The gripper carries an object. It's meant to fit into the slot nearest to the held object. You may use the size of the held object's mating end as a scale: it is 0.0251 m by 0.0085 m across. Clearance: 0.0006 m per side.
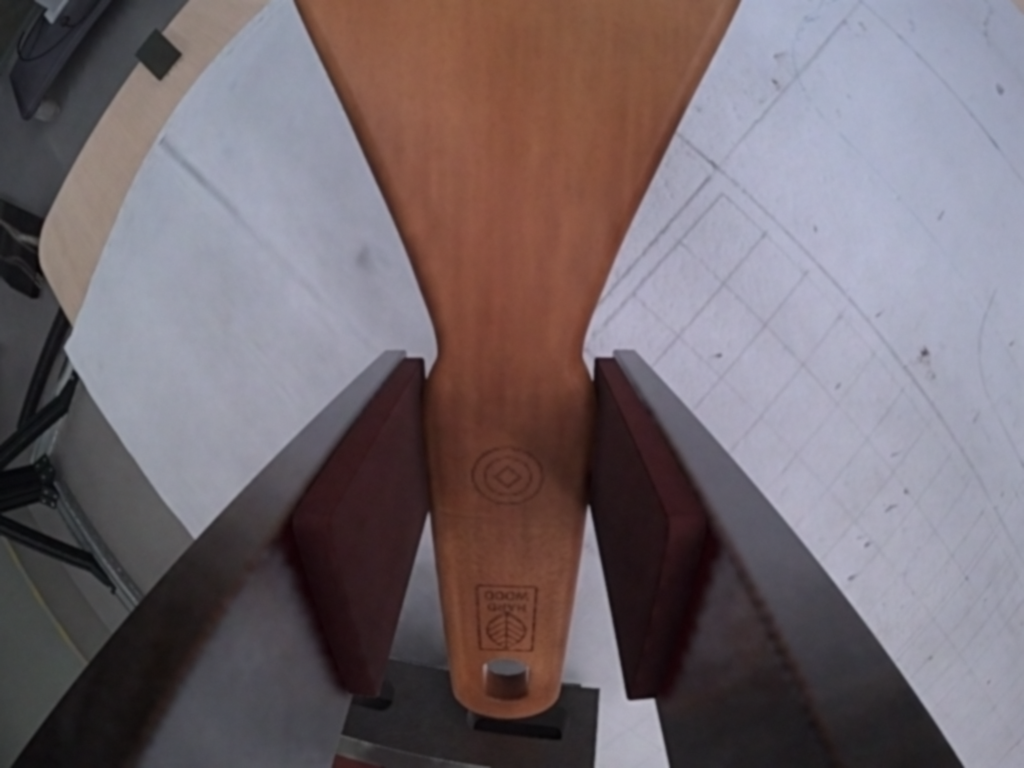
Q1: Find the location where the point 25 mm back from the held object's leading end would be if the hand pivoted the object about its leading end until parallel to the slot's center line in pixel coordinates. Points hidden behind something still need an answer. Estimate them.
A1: (506, 674)

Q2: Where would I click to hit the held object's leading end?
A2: (506, 707)

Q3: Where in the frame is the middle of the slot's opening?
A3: (518, 719)

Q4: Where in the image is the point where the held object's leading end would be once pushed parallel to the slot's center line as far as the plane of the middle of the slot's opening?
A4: (506, 711)

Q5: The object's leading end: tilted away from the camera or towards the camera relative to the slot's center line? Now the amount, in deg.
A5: 10 degrees towards

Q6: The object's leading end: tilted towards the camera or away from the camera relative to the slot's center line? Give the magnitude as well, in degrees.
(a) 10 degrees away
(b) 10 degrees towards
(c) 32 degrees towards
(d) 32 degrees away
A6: b

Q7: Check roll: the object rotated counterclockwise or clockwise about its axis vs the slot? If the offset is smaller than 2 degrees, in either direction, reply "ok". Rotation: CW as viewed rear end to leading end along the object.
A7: Counterclockwise

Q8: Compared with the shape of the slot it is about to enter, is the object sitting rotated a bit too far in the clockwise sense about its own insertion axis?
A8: No

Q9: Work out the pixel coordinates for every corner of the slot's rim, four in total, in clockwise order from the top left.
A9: (471, 695), (570, 707), (567, 741), (464, 728)

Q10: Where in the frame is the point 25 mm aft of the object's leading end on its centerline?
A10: (506, 657)

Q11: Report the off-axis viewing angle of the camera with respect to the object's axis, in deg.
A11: 27

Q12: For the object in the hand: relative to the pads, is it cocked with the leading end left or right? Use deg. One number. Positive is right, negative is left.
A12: -1

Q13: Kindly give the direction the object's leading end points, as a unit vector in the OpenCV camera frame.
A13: [-0.01, 0.90, 0.43]

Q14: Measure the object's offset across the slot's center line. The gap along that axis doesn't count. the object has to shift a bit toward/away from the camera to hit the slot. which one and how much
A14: toward, 2.2 mm

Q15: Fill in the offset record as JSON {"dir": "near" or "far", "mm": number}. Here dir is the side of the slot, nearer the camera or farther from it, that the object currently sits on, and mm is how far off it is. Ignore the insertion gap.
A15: {"dir": "far", "mm": 2.2}

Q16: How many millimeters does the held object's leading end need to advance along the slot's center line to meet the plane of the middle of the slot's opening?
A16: 3.2 mm

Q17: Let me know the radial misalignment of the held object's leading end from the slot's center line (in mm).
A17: 3.9
